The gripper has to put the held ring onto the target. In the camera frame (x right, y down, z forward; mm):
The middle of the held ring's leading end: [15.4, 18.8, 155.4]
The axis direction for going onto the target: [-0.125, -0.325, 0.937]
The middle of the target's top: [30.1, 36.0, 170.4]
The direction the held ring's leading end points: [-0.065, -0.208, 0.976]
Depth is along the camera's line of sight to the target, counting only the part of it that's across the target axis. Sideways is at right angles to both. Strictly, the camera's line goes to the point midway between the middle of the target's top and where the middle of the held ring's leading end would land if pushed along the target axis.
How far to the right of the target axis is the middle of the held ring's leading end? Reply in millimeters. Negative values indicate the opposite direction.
-4.3

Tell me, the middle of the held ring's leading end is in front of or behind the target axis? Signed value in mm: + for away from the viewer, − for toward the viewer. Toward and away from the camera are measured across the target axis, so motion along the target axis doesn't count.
-26.0

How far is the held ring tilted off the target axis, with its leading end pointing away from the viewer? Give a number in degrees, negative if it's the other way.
+8
